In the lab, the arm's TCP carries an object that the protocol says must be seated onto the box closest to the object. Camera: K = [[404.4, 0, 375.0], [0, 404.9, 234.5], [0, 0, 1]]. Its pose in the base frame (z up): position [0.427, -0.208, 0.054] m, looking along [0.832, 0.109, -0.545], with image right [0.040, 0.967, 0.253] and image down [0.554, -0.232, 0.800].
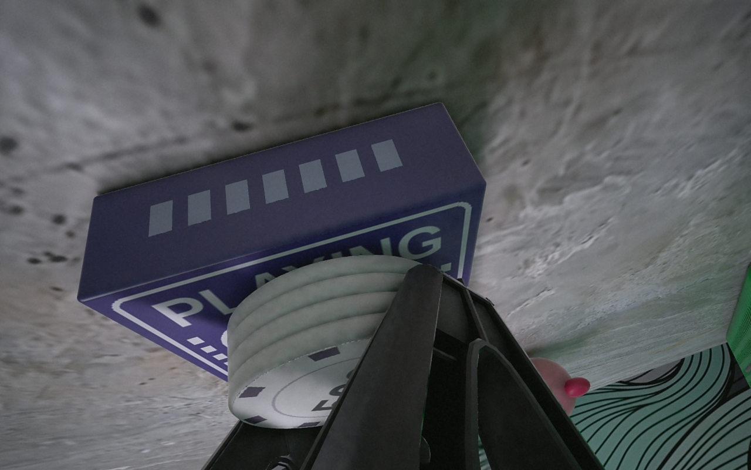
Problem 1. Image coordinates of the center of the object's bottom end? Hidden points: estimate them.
(341, 317)
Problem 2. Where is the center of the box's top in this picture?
(343, 341)
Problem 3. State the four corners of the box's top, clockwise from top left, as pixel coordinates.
(71, 301), (491, 182), (456, 358), (278, 412)
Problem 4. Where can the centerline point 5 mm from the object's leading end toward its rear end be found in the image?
(346, 342)
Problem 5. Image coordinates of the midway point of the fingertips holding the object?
(357, 355)
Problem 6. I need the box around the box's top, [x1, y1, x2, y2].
[71, 182, 491, 412]
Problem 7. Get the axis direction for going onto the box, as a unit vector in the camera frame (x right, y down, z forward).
[-0.25, -0.80, 0.54]
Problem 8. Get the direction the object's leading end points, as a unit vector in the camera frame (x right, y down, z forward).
[-0.23, -0.77, 0.59]
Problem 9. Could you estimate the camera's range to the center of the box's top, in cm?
9.8 cm
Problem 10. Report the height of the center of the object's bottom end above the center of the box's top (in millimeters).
3.1 mm
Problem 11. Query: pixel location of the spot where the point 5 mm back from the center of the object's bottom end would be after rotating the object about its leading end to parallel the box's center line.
(346, 343)
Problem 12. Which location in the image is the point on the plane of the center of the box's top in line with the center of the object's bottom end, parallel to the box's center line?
(337, 303)
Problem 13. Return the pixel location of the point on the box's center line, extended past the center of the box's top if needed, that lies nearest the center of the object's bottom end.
(346, 354)
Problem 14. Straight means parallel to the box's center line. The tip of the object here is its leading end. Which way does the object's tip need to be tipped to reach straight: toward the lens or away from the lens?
Toward the lens, by 3°.
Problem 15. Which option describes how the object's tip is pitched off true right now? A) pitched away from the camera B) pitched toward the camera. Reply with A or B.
A
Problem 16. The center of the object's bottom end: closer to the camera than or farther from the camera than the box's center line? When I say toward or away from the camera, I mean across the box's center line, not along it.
closer
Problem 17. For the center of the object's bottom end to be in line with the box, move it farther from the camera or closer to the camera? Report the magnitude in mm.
farther, 21.1 mm
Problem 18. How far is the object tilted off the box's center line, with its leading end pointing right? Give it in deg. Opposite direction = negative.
+1
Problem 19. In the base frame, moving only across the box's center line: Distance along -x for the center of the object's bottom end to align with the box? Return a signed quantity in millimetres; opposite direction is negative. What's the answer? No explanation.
-21.1
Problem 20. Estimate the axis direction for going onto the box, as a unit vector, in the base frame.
[0.00, 0.00, -1.00]
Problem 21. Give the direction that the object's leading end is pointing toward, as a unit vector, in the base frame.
[0.06, 0.02, -1.00]
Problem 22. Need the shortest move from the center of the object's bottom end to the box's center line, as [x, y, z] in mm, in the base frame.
[21.1, -1.1, 0.0]
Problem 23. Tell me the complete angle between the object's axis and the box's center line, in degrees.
3°
